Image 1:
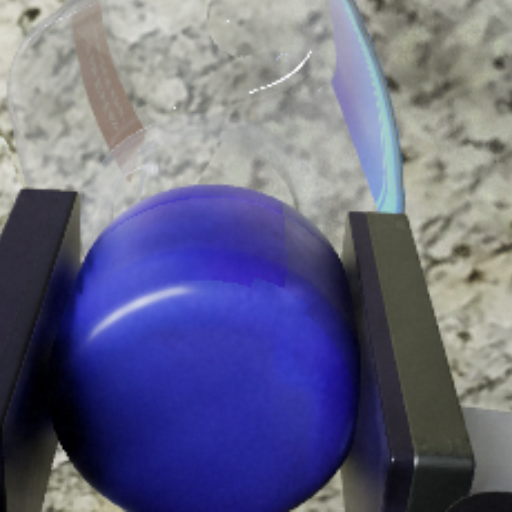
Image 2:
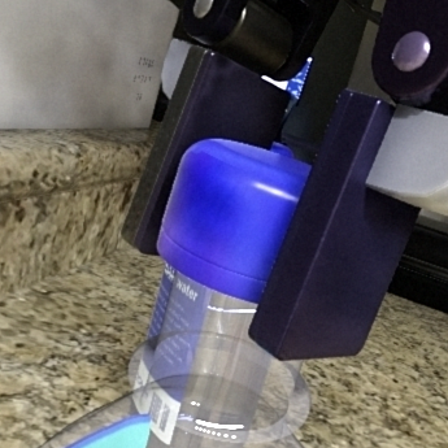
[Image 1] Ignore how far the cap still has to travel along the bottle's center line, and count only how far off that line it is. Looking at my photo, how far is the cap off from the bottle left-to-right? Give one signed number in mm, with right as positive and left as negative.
+1.9 mm
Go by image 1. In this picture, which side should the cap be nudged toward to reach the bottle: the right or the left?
It should be nudged toward the left.
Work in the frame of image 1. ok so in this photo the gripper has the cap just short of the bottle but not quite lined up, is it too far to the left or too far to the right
too far to the right
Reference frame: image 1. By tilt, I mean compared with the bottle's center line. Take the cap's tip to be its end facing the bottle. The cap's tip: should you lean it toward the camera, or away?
away
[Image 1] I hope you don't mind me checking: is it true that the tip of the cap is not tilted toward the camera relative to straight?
No
